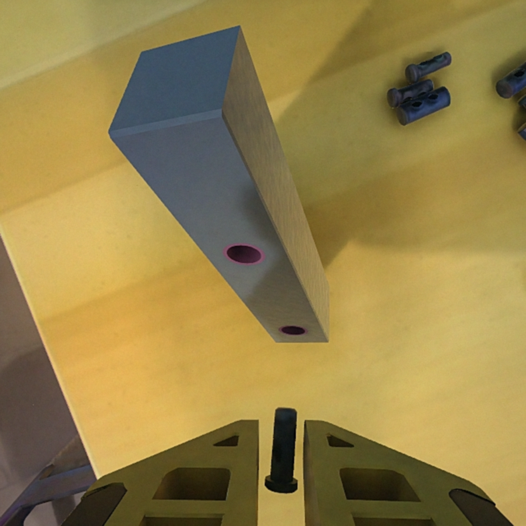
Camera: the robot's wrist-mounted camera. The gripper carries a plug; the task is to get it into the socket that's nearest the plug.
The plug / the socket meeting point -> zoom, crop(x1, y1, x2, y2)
crop(190, 276, 440, 526)
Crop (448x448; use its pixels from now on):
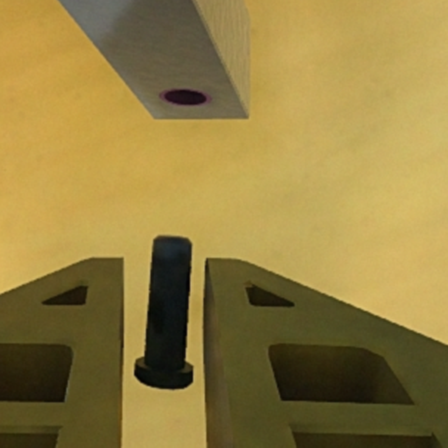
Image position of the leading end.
(173, 236)
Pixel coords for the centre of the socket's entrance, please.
(185, 97)
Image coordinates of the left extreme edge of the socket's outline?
(163, 96)
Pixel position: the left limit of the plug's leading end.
(153, 234)
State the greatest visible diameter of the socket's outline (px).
43
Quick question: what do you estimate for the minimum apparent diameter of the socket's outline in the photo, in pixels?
15
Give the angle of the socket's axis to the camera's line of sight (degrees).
70
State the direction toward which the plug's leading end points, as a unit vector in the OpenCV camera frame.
[0.09, -0.96, 0.26]
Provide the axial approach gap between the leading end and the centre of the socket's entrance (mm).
20.5
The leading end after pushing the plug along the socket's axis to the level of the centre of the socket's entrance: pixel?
(182, 86)
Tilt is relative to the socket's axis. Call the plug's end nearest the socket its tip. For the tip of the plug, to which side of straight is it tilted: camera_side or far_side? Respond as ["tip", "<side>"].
["tip", "camera_side"]
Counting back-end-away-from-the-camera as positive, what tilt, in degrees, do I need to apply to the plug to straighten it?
-14 degrees
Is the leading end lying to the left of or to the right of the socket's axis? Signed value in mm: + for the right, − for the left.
-0.5
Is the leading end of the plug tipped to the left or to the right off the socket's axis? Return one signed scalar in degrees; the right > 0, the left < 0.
0
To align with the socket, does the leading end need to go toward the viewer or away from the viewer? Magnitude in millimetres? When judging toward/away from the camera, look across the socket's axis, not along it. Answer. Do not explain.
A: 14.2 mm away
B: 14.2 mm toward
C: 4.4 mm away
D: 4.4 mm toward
C
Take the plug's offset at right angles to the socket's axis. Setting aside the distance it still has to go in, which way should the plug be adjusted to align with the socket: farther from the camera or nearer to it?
Farther
